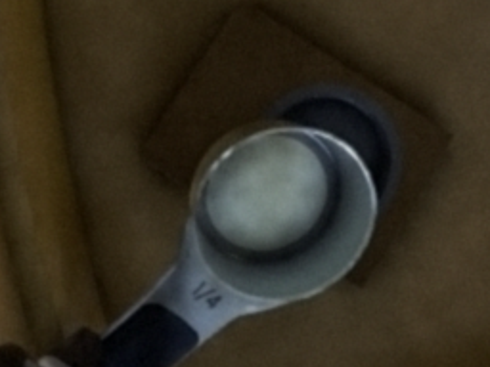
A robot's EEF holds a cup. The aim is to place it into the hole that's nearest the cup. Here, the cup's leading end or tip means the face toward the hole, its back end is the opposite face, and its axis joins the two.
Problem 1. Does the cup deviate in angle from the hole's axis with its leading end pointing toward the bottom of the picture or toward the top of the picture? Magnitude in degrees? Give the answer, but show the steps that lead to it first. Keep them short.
Leading end at (267,193)
30 mm back along its center line: (291,225)
If it were straight, that would be at (279,206)
The difference has a component of 19.0 px toward the bottom of the picture
At about 3.25 px/mm, that's 19.0 / 3.25 = 5.8 mm
Its back end leans asin(5.8 / 30) = 11° that way, so its leading end points toward the top of the picture
So: 11 degrees up
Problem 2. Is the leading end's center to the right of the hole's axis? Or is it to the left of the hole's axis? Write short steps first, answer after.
Leading end at (267,193), hole at (326,162)
Gap along the axis ≈ 40.0 mm
Pushed straight in, it lands at (256,181)
Its miss has a component of 70.6 px left
Scale that way ≈ 2.39 px/mm
Offset = 70.6 / 2.39 = 29.5 mm
So: left
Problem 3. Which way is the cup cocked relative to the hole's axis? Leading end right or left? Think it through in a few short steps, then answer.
Leading end at (267,193)
30 mm back along its center line: (291,225)
If it were straight, that would be at (279,206)
The difference has a component of 12.6 px right
At about 3.35 px/mm, that's 12.6 / 3.35 = 3.8 mm
Its back end leans asin(3.8 / 30) = 7° that way, so its leading end points left
So: left
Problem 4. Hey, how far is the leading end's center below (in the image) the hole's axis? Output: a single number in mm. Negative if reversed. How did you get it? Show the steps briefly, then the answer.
Leading end at (267,193), hole at (326,162)
Gap along the axis ≈ 40.0 mm
Pushed straight in, it lands at (256,181)
Its miss has a component of 17.2 px toward the bottom of the picture
Scale that way ≈ 2.37 px/mm
Offset = 17.2 / 2.37 = 7.3 mm
So: 7.3
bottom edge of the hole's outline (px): (326,228)
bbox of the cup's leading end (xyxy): [190, 119, 339, 262]
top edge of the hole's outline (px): (326,95)
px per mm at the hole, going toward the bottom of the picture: 2.4
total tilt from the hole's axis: 13 degrees
